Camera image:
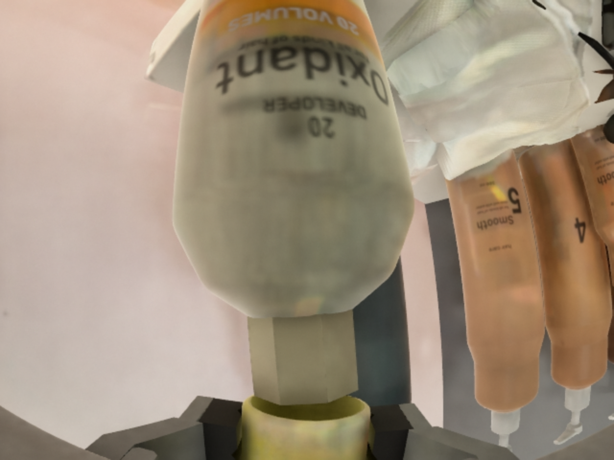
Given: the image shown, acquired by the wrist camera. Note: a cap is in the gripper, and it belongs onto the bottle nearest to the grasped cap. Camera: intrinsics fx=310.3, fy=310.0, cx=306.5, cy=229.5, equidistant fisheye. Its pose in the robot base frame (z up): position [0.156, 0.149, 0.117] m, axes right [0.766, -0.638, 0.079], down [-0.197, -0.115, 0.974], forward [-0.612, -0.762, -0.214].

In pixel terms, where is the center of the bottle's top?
[306, 388]
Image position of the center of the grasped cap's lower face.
[306, 403]
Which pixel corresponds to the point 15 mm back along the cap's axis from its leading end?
[304, 452]
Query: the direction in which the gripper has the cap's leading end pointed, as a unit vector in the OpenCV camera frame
[0.05, -0.96, 0.28]
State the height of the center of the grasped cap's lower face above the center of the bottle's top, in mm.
3.8 mm
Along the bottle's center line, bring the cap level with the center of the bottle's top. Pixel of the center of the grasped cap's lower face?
[305, 390]
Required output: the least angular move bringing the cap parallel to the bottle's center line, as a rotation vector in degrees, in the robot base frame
[8, 3, 0]
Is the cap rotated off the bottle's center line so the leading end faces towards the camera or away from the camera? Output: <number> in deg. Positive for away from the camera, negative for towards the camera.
3.5
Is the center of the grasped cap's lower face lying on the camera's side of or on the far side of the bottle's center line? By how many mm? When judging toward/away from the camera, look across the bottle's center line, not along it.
Camera's side, 1.6 mm
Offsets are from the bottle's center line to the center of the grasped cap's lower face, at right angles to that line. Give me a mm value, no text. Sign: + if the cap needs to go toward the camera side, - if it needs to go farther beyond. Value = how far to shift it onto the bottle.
-1.6
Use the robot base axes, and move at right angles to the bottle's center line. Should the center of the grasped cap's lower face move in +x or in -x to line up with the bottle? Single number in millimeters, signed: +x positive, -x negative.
-0.8
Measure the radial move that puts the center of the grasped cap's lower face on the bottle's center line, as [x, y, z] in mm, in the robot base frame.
[-0.8, -1.5, 0.0]
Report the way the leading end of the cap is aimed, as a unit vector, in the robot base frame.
[0.06, -0.13, -0.99]
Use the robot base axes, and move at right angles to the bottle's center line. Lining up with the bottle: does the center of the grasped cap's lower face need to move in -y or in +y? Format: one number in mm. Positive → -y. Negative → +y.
1.5
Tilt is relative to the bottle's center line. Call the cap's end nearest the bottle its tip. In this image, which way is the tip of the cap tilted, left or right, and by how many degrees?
Right, 7.4 degrees
